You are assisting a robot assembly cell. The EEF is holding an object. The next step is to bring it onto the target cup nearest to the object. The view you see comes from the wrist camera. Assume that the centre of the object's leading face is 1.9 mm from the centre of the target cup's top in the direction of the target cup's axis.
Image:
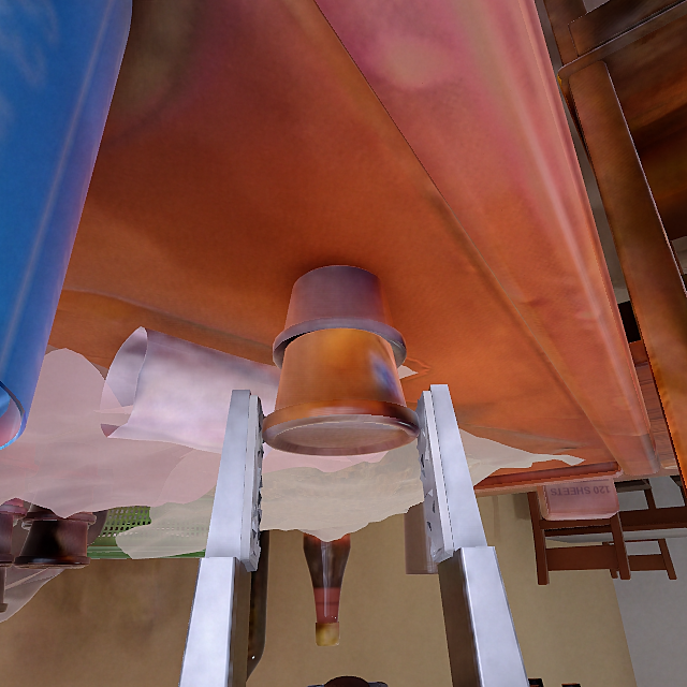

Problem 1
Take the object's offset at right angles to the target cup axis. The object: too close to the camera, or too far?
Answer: Too close

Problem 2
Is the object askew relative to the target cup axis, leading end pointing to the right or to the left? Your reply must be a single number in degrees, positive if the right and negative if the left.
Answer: -1

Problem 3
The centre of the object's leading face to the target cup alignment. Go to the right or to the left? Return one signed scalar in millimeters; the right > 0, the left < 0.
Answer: 0.4

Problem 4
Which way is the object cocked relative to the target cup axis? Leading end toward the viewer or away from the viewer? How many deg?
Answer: toward, 1°

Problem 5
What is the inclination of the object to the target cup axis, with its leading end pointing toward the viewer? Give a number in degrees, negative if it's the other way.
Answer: 1
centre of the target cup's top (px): (339, 361)
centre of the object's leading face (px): (338, 350)
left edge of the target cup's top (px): (272, 362)
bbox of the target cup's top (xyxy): [272, 331, 407, 385]
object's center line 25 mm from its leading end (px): (341, 437)
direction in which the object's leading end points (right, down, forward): [-0.03, -0.91, 0.42]
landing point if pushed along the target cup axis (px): (338, 344)
